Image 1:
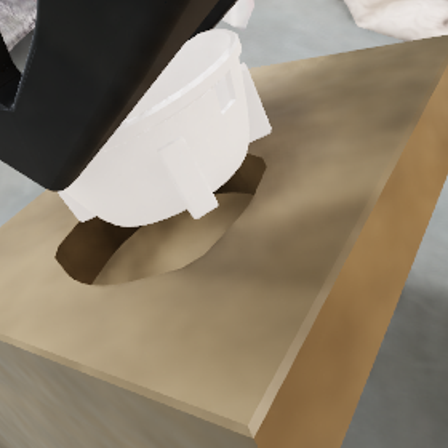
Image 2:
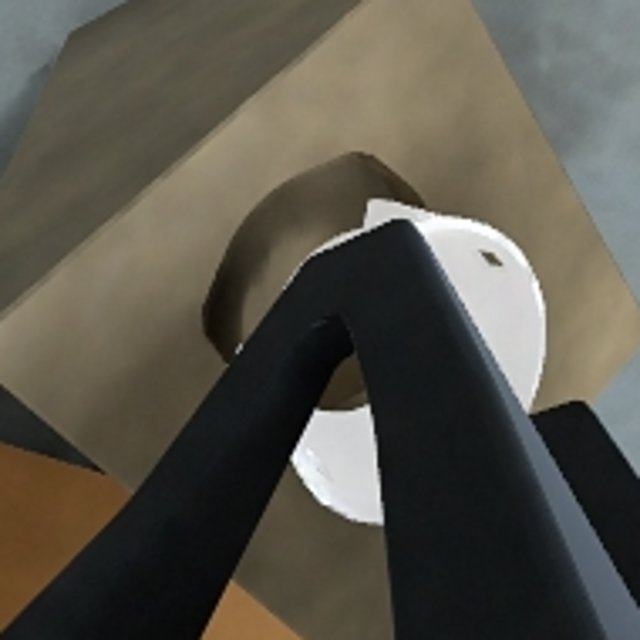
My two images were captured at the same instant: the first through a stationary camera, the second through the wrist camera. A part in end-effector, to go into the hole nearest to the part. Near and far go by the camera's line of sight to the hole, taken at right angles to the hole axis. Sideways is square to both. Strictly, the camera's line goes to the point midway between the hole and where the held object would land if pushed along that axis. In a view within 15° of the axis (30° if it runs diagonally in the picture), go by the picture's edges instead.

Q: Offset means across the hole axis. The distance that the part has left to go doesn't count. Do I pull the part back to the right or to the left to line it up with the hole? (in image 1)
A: left
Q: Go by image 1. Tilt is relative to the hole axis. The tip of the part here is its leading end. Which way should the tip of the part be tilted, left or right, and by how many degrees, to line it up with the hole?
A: Left, 2.2 degrees
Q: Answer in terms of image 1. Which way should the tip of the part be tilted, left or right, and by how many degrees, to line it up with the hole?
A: Left, 2.2 degrees
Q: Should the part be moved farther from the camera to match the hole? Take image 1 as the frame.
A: No
